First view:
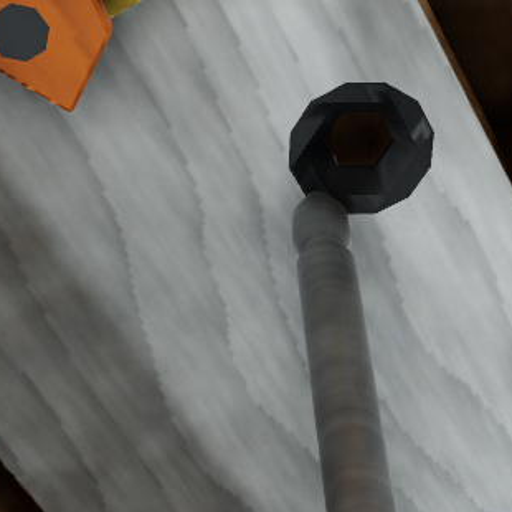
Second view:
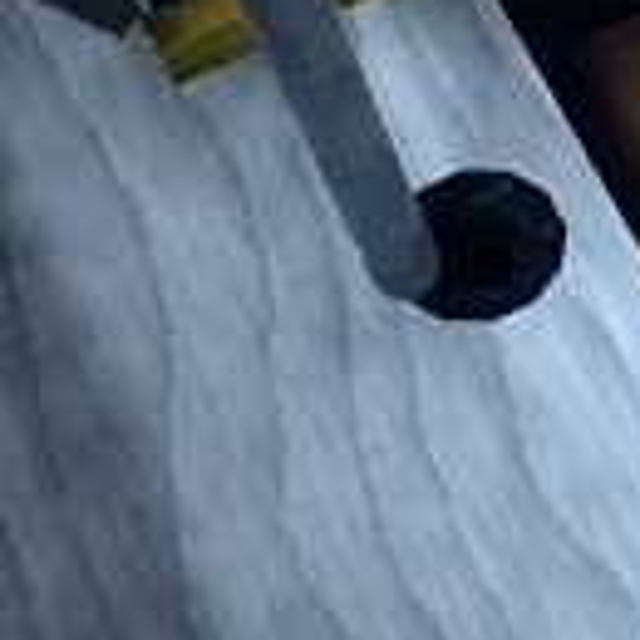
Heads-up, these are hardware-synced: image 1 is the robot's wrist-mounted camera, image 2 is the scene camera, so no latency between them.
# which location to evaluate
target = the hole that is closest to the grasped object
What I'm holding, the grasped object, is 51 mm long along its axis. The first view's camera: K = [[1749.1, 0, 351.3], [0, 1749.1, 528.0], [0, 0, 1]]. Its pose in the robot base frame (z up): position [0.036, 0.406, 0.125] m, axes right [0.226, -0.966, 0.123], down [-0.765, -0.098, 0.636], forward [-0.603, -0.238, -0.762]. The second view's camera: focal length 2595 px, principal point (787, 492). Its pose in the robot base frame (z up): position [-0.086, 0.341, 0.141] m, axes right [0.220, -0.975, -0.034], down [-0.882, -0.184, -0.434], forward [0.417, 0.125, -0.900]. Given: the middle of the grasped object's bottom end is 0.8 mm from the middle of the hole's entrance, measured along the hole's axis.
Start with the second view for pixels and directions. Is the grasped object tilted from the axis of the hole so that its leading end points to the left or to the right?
Right

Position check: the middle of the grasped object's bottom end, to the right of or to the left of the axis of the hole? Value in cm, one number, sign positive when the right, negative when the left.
-0.4

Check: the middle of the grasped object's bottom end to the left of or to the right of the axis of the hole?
Left

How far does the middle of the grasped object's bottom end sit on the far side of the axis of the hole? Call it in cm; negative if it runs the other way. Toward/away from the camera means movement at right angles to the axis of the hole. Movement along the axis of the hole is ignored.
-0.2

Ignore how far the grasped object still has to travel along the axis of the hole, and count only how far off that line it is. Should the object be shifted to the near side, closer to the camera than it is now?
No

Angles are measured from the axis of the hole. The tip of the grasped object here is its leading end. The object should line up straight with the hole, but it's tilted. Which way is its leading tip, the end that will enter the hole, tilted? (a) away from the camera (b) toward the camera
a
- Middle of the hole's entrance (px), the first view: (361, 149)
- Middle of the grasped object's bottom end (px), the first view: (316, 199)
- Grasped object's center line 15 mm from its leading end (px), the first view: (335, 332)
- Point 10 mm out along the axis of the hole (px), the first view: (381, 222)
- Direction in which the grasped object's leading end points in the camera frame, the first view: [-0.10, -0.70, 0.71]
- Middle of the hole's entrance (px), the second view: (477, 244)
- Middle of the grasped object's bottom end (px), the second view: (414, 287)
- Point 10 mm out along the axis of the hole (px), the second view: (450, 146)
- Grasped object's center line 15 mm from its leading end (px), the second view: (356, 158)
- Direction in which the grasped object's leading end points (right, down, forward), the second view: [0.06, 0.36, 0.93]
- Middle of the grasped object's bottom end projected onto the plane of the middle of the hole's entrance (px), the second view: (416, 295)
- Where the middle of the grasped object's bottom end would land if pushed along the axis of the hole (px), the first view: (314, 193)

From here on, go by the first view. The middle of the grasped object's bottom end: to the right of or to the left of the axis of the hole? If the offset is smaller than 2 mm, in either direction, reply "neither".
Left

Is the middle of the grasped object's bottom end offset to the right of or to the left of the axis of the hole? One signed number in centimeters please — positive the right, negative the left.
-0.4

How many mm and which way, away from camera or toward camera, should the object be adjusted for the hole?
2 mm toward the camera.

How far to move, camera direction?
2 mm toward the camera.
